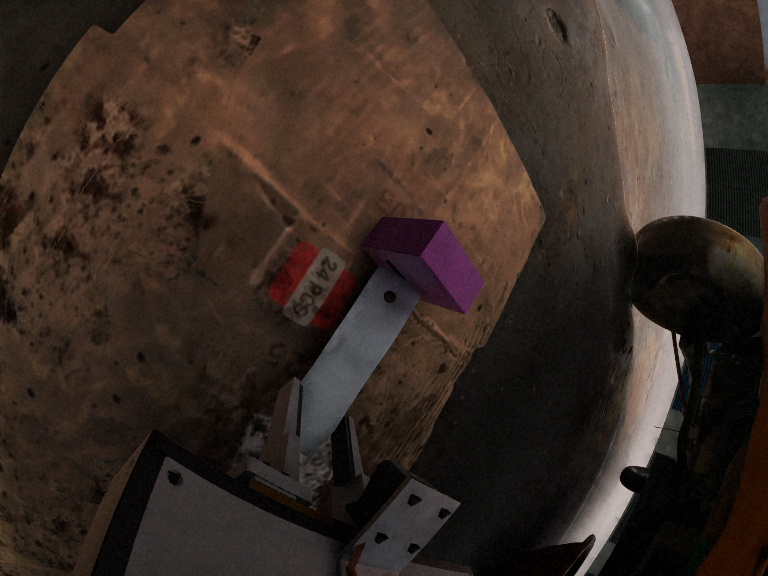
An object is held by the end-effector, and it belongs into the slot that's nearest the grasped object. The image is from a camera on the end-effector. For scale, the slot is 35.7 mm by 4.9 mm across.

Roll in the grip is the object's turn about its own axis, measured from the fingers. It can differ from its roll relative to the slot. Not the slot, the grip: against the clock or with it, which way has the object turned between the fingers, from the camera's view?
against
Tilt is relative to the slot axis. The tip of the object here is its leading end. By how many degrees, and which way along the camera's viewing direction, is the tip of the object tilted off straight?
5° away from the camera
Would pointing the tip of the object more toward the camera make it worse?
No
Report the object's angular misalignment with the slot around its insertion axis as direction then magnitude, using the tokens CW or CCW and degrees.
CCW 33
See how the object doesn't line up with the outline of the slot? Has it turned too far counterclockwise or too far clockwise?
counterclockwise
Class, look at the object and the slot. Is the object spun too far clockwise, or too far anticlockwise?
anticlockwise
